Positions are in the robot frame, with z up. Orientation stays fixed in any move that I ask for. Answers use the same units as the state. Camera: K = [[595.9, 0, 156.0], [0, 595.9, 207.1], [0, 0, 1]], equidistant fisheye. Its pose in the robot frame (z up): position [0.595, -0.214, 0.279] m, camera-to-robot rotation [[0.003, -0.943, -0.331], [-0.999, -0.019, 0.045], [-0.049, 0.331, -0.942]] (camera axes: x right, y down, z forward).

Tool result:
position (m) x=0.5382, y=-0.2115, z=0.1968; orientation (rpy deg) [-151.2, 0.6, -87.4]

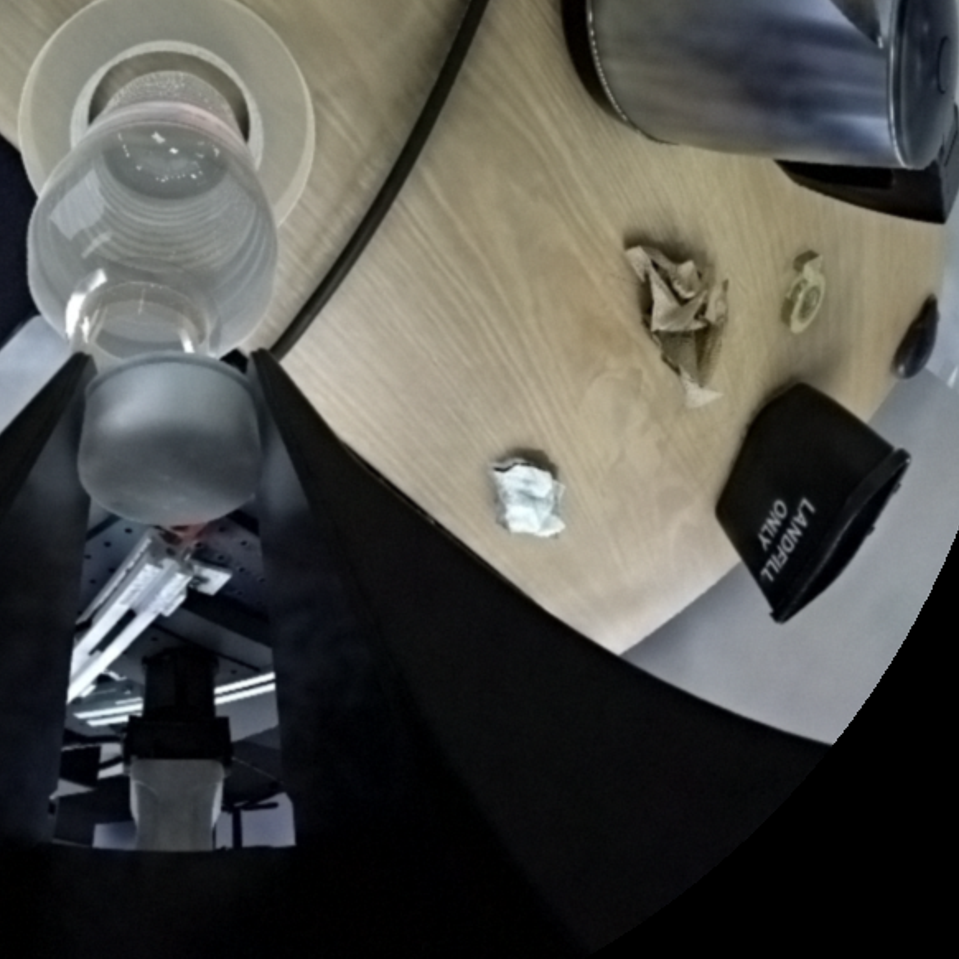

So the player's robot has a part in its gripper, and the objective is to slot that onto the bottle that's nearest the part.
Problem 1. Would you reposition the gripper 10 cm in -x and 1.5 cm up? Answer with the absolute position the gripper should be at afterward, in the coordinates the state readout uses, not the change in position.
x=0.4382, y=-0.2115, z=0.2118
